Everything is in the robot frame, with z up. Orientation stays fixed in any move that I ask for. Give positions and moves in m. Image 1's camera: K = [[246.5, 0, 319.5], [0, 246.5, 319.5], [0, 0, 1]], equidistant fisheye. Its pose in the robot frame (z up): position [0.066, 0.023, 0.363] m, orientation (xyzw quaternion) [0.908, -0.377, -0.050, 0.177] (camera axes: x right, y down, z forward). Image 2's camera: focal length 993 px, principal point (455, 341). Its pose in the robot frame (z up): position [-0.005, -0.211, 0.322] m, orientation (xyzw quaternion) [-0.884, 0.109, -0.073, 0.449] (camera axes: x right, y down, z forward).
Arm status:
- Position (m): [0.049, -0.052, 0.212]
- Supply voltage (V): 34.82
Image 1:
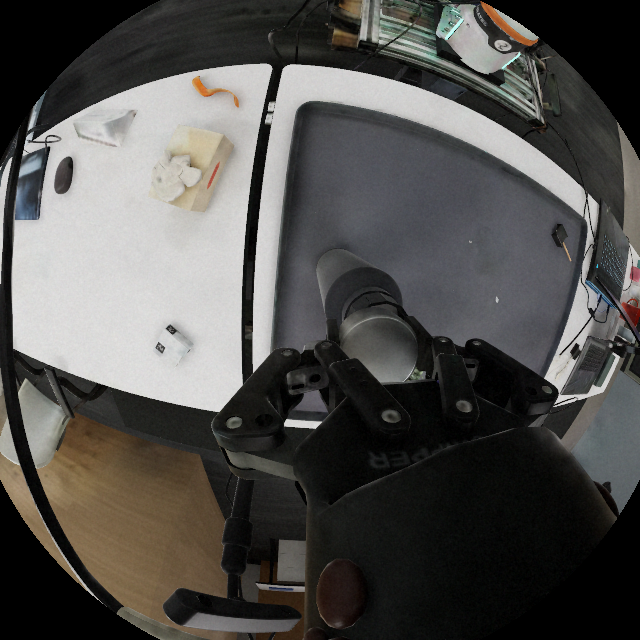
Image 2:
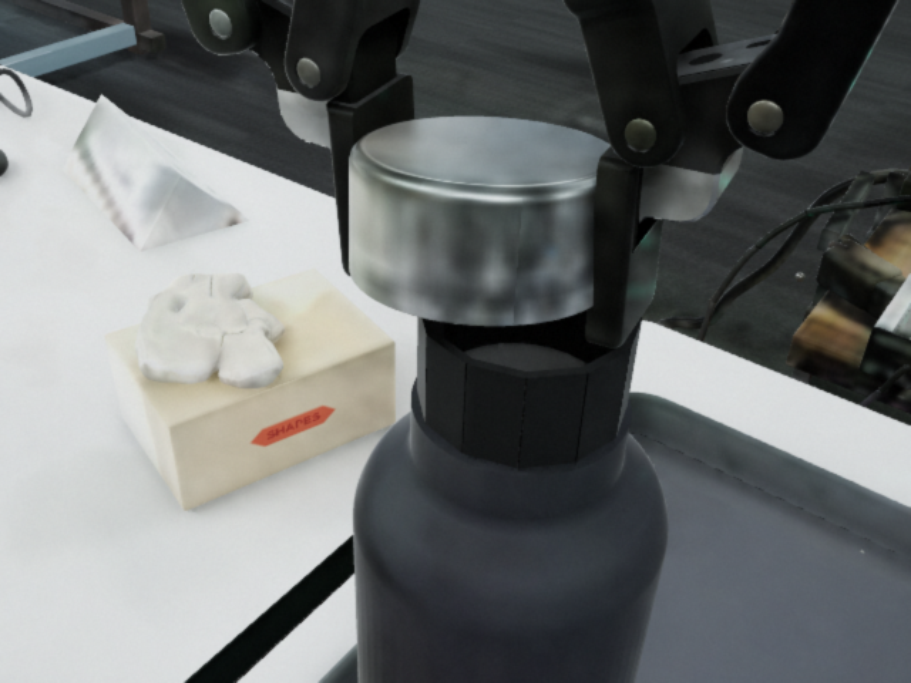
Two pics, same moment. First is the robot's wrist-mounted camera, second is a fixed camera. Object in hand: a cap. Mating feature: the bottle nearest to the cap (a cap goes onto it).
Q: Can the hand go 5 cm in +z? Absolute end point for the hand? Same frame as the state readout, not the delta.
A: [0.049, -0.052, 0.262]

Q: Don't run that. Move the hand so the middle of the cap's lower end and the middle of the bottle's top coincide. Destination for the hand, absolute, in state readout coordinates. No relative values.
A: [0.059, -0.054, 0.203]
